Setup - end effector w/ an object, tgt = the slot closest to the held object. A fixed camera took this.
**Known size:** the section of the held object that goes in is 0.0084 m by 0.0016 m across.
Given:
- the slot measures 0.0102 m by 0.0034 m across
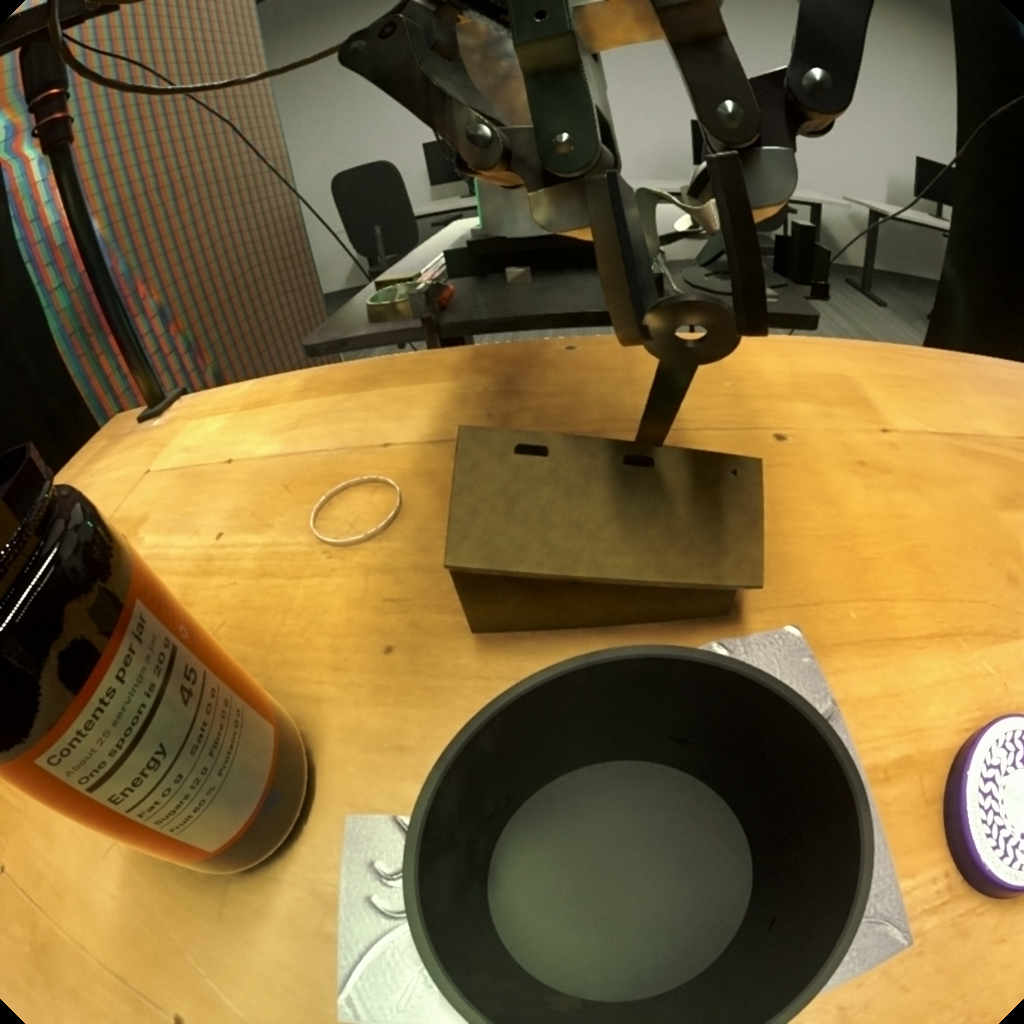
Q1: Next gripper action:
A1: Tilt the object's back end 4° to the right and 12° toward the bottom of the picture, pivoting on its leading end. Twist it 6° anticlockwise, as seen from its back end. Shift the object 2.4 mm toward the bottom of the picture. Then slide it straight in.
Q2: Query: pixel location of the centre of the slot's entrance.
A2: (639, 460)
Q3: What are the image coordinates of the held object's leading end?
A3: (647, 443)
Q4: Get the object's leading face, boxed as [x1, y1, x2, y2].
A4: [633, 439, 661, 448]
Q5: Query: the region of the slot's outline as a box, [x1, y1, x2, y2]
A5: [622, 454, 654, 467]
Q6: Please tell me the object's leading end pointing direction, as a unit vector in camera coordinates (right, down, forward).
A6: [0.04, 0.37, 0.93]
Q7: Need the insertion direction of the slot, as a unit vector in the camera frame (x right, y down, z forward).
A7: [-0.04, 0.17, 0.98]
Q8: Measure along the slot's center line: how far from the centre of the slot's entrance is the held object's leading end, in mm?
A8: 9.6 mm
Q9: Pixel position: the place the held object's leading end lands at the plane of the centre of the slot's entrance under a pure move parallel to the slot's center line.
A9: (638, 453)
